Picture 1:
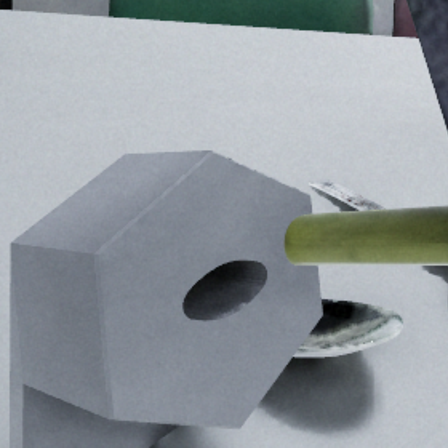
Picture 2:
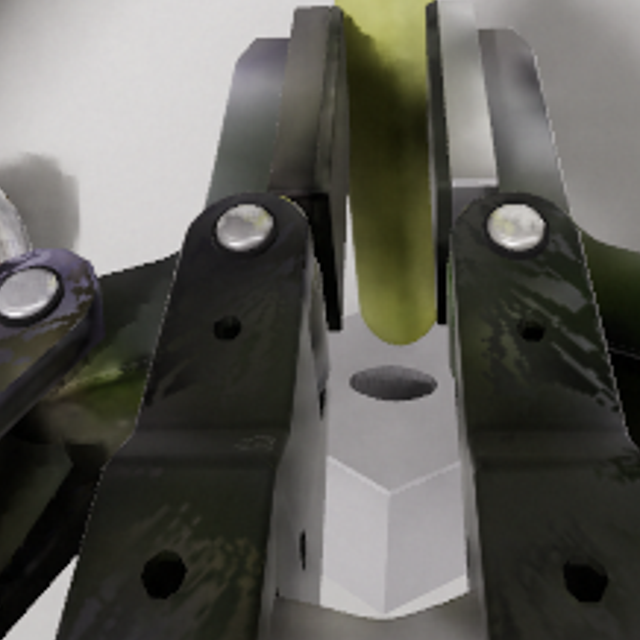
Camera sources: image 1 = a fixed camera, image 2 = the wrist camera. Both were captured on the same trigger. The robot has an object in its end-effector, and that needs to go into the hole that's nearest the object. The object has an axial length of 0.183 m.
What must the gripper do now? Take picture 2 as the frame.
Swing the object's rear end 4 degrees right and 3 degrees farther from the camera, pivoting on its leading end. Move the object 1 mm left and 9 mm farther from the camera. Then guide it straight in.
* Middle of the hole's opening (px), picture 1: (227, 289)
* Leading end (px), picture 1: (303, 238)
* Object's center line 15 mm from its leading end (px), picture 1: (387, 236)
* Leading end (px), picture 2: (400, 330)
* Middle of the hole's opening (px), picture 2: (393, 383)
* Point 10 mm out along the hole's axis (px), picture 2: (395, 338)
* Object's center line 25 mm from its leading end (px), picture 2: (394, 203)
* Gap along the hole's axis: 20 mm
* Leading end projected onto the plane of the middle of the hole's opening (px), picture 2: (396, 425)
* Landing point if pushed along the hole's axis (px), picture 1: (217, 232)

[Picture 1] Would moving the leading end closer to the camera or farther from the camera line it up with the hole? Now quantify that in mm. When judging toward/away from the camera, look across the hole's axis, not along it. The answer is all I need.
4 mm farther

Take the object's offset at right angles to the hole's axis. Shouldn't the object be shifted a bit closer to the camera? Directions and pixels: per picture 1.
No
